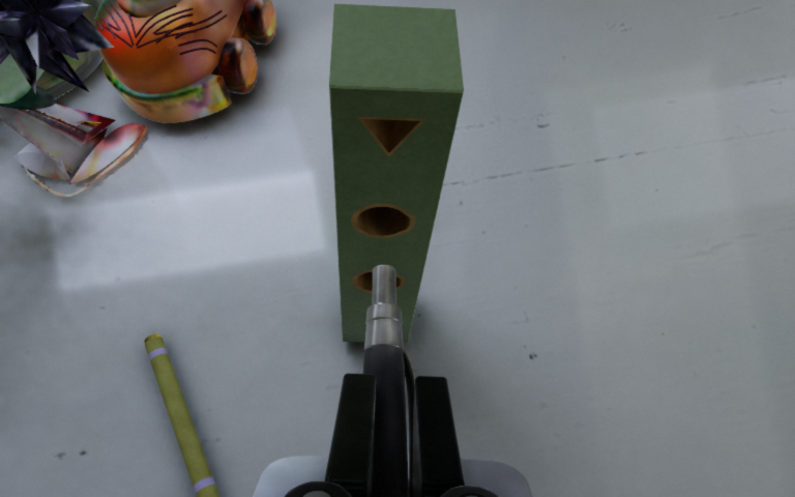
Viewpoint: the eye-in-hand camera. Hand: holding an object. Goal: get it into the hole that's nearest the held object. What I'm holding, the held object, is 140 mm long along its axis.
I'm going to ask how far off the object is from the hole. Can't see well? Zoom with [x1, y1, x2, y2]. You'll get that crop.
[210, 80, 590, 460]
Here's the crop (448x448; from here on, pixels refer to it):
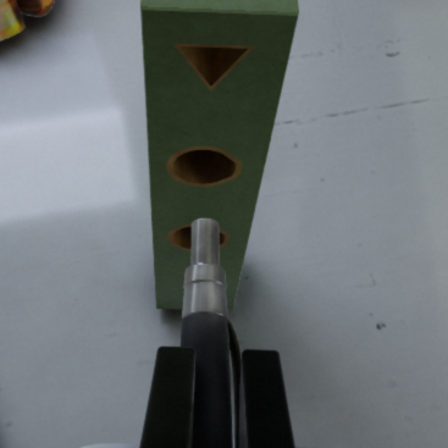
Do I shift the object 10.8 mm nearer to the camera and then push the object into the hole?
No. That move goes the wrong way. Tilt the object's tail end 3° nearer to the camera, pivoting on its leading end. Shift the object 10.8 mm further from the camera. Then push it straight in.
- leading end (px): (205, 223)
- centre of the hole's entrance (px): (204, 167)
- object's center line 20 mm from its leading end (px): (204, 310)
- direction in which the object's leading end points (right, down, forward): [-0.01, -0.89, 0.46]
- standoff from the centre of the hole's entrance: 21.9 mm
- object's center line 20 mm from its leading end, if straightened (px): (205, 308)
